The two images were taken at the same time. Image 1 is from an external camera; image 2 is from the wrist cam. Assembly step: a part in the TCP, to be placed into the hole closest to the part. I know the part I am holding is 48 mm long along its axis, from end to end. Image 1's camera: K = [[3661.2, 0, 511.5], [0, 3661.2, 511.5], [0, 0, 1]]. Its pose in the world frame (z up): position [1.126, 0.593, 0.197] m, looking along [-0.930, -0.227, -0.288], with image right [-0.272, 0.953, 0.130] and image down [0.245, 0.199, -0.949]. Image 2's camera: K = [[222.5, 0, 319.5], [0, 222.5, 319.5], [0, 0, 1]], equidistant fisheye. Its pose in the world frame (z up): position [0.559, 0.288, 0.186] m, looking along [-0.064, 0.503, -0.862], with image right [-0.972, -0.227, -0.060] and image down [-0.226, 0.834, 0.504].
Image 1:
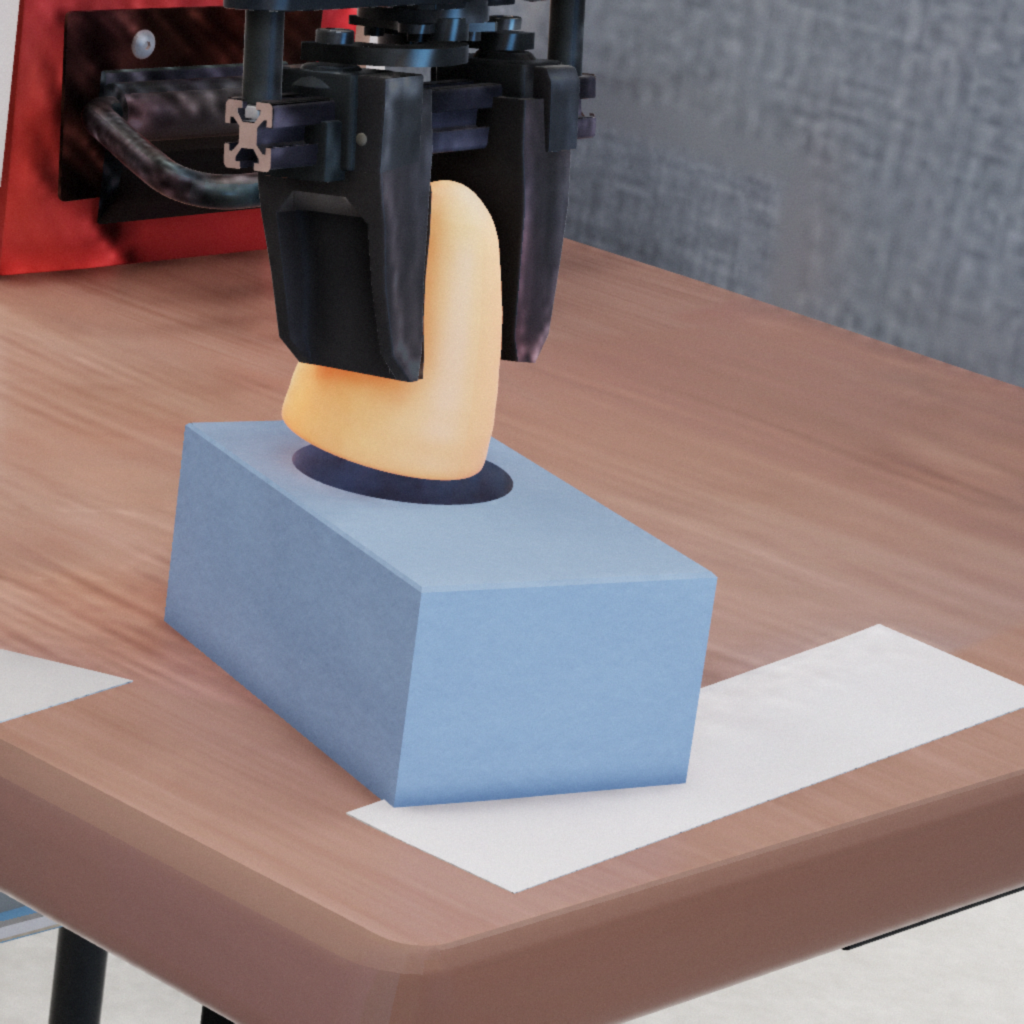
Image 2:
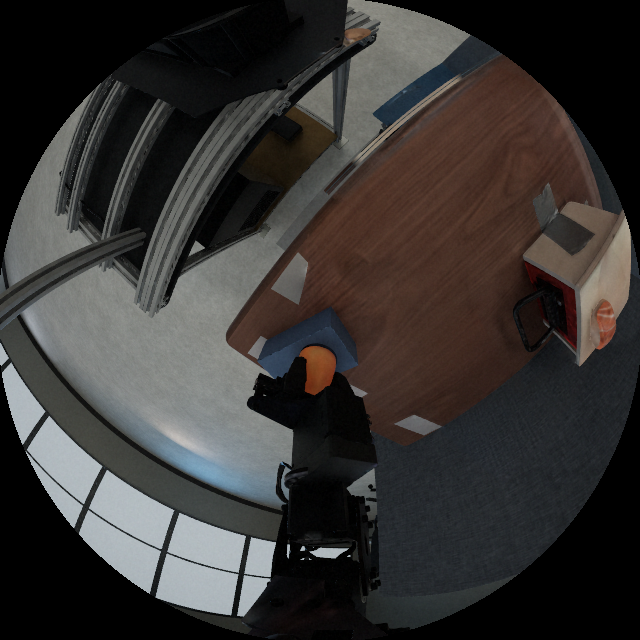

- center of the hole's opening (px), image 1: (402,470)
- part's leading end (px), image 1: (381,441)
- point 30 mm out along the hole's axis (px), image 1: (424,303)
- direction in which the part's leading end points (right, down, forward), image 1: [-0.27, 0.91, 0.31]
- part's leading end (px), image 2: (317,358)
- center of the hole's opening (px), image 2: (317,359)
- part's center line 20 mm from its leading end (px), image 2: (315,375)
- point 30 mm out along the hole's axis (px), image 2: (315,380)
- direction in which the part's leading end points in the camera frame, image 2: [0.08, -0.62, 0.78]
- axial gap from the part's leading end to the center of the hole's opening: 4.7 mm
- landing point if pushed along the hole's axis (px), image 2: (317,355)
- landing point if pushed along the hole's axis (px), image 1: (378,467)

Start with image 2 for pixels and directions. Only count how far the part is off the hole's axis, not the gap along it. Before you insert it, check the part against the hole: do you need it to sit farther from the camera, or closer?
Farther

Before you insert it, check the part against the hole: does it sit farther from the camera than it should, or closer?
Closer

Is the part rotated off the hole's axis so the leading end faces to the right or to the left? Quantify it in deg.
1° right

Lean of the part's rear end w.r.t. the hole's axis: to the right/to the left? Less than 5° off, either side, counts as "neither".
neither

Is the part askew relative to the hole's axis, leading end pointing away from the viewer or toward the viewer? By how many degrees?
8° toward
